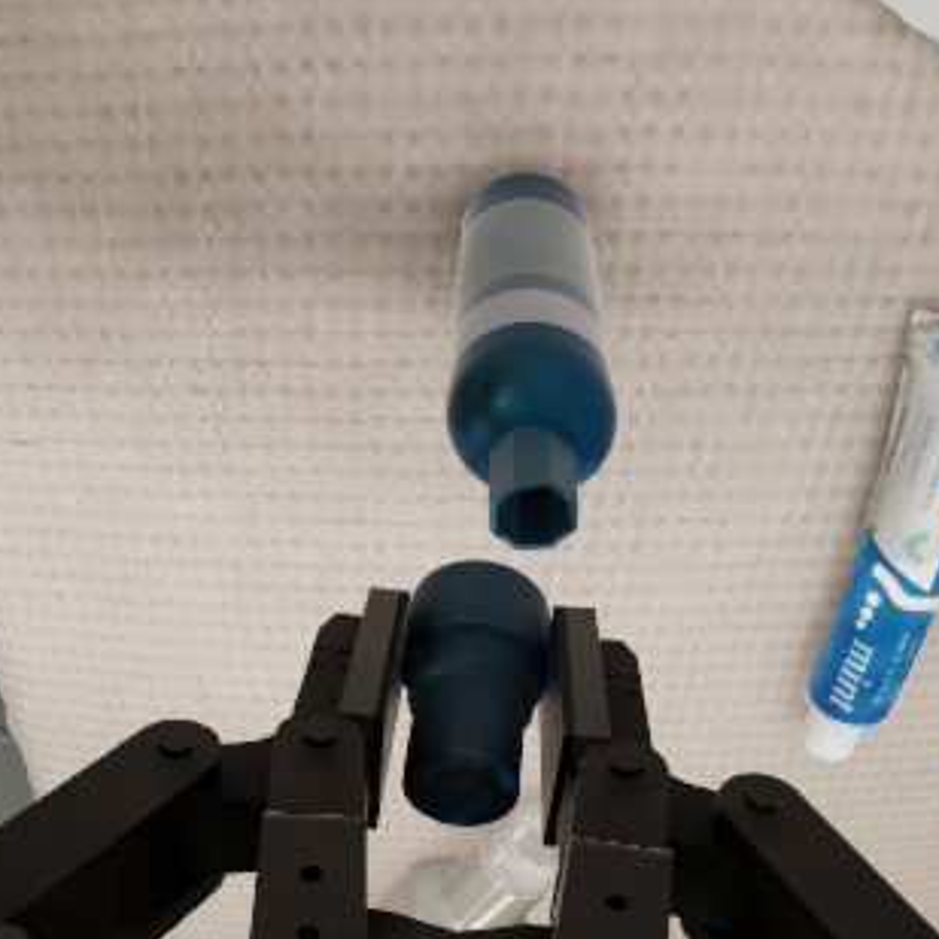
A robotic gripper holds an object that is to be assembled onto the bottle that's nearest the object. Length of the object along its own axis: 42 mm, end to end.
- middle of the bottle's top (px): (533, 516)
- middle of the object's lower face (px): (480, 611)
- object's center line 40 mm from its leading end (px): (467, 787)
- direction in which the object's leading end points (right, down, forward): [0.11, -0.46, 0.88]
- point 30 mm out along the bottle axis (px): (535, 623)
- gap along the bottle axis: 32.6 mm
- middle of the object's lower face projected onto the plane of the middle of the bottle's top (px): (484, 494)
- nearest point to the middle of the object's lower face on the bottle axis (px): (535, 634)
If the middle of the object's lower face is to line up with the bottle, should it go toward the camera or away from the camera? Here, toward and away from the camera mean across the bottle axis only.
away
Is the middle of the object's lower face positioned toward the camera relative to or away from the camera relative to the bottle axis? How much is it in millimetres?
toward, 5.7 mm
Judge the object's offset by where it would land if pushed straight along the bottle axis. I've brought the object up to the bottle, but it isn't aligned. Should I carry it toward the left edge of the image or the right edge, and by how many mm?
The right edge, 9.7 mm
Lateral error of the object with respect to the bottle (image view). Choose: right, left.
Left
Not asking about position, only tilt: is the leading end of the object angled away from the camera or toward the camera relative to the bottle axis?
away
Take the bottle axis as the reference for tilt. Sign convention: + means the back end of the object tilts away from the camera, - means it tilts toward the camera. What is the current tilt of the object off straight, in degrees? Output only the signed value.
-3
